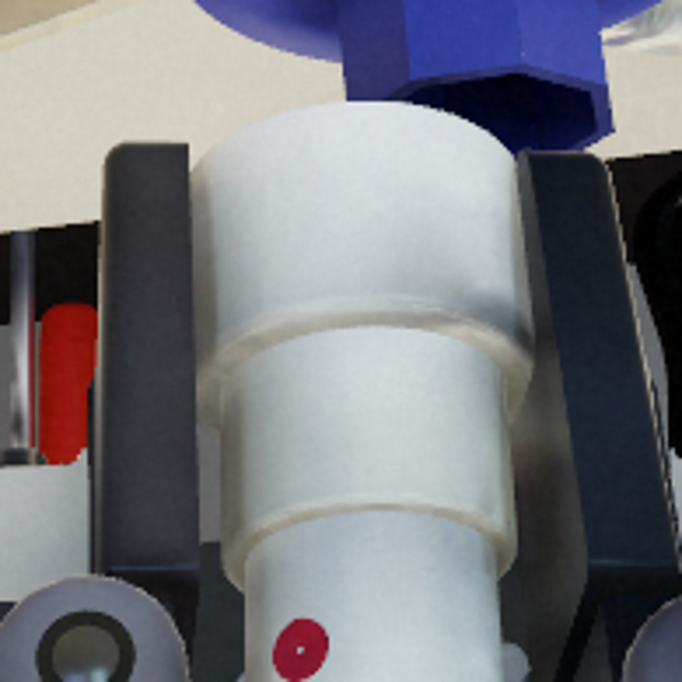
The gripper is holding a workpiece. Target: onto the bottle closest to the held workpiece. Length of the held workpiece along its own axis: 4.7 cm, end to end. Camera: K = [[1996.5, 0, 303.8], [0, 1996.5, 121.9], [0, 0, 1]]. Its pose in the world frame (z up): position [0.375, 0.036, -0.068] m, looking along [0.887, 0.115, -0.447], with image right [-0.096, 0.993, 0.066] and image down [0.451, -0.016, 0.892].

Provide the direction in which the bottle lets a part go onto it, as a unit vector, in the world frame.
[0.00, 0.00, -1.00]
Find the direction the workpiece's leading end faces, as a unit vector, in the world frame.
[0.15, 0.04, -0.99]
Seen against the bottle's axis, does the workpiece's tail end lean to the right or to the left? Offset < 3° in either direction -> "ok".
ok
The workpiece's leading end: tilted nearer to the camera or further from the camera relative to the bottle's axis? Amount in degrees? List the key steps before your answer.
If it were straight, the workpiece would be seen about 66° from end-on
It's seen about 57° from end-on
Its tail end leans 66 - 57 = 9° nearer to the camera, so its leading end points further from the camera
So: 9° further
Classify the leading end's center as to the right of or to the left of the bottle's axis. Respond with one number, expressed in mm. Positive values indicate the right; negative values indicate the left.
-11.1
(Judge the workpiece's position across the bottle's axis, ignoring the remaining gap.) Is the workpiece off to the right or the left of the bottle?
It's off to the left.
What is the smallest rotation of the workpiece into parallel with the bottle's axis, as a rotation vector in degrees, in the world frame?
[-2, 9, 0]
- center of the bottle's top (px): (483, 129)
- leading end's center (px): (351, 199)
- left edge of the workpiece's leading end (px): (180, 214)
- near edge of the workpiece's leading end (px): (336, 98)
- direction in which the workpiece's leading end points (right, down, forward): [-0.04, -0.81, 0.58]
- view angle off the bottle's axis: 64°
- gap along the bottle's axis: 5.2 mm
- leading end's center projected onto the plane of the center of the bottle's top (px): (346, 141)
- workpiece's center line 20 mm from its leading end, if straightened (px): (371, 441)
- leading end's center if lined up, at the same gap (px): (490, 187)
